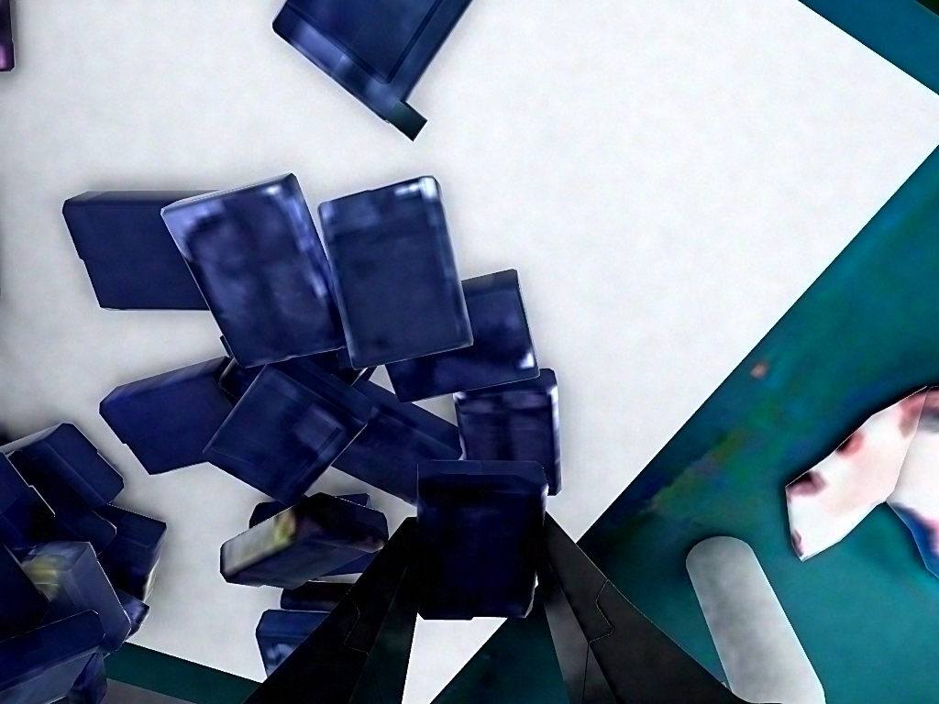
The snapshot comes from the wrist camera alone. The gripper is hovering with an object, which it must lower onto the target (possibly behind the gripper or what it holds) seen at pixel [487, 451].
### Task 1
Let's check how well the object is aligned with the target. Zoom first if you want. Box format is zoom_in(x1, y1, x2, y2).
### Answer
zoom_in(320, 270, 670, 620)
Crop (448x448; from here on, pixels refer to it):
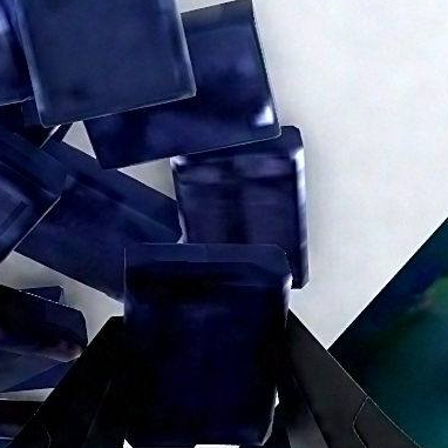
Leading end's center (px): (197, 326)
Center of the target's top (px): (214, 232)
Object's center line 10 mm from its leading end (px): (200, 359)
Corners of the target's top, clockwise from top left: (174, 162), (235, 158), (249, 295), (195, 298)
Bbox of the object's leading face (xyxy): [123, 239, 281, 401]
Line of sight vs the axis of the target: 39.9°
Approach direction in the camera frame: [0.04, -0.49, 0.87]
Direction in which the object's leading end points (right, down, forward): [-0.05, -0.41, 0.91]
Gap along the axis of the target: 30.2 mm
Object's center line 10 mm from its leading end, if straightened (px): (196, 362)
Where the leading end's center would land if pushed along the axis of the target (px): (201, 237)
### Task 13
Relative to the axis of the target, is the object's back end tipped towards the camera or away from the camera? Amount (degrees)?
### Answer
Towards, 5.1°
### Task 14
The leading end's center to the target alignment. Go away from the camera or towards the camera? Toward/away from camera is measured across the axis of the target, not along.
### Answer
Towards
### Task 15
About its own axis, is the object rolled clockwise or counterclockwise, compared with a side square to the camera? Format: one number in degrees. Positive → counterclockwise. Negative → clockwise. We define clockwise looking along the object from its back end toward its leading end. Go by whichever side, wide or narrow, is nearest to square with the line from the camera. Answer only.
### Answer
-6.7
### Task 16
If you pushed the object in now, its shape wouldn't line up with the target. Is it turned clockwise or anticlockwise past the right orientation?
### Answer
It's turned clockwise past it.
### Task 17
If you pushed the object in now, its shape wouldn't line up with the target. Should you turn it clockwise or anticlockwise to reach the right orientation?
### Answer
Turn it anticlockwise.
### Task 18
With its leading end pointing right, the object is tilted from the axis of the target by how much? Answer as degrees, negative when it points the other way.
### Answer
-5.2
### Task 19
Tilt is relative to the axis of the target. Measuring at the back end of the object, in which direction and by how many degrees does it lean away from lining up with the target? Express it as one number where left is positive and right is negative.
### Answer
-5.2°
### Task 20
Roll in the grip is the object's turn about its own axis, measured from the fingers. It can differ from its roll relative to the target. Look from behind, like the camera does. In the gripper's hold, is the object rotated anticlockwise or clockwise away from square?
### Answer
It's rotated clockwise by 6.2 degrees.
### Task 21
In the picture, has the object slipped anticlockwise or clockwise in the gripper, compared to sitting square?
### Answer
clockwise
